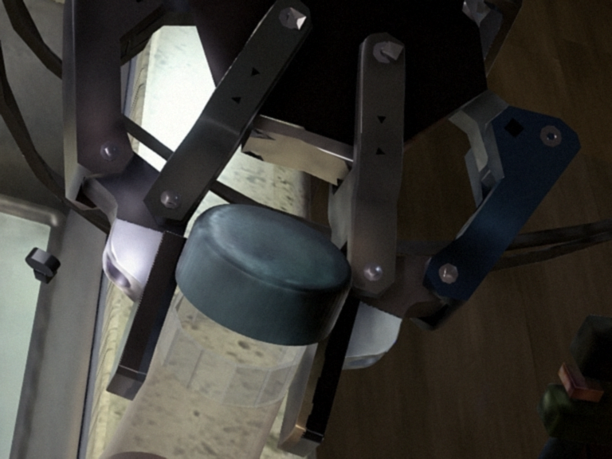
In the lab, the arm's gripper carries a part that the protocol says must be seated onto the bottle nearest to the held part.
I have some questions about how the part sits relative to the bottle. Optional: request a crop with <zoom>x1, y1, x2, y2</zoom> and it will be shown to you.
<zoom>130, 179, 410, 459</zoom>
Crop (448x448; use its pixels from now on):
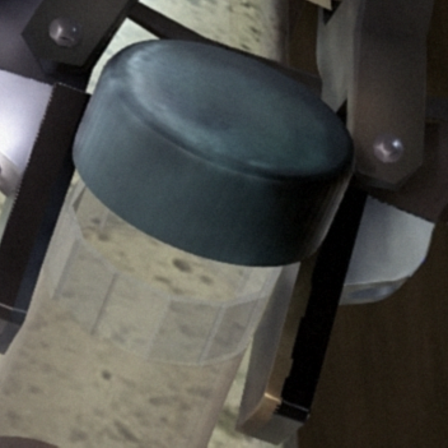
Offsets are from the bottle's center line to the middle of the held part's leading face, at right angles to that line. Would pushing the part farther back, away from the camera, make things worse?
No
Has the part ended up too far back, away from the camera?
No
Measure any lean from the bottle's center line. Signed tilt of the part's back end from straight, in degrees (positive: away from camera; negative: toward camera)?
+4.0°
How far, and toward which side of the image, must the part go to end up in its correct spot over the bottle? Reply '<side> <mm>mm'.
left 1.0mm
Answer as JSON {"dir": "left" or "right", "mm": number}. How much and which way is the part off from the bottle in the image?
{"dir": "right", "mm": 1.0}
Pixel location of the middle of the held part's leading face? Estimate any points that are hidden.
(198, 191)
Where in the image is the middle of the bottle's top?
(173, 234)
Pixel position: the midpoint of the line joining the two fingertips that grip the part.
(128, 387)
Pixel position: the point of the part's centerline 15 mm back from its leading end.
(231, 108)
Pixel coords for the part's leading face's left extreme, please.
(72, 140)
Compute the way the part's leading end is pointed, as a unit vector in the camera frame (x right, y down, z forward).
[-0.35, 0.84, 0.41]
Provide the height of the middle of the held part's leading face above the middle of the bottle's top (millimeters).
10.8 mm
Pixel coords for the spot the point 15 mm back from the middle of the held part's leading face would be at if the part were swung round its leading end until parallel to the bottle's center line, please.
(230, 111)
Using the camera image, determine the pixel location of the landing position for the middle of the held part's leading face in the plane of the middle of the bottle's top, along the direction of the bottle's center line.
(175, 247)
